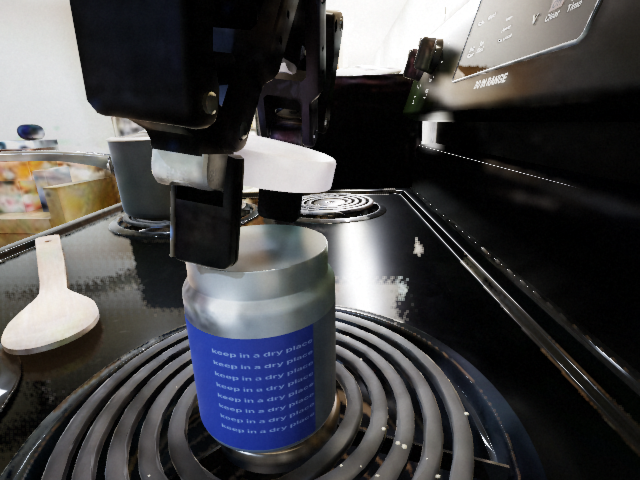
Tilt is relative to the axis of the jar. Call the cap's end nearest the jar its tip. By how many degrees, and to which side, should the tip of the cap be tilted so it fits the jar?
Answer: 14° to the right

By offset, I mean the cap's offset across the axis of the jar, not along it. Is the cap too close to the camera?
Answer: No.

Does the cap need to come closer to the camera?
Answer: Yes.
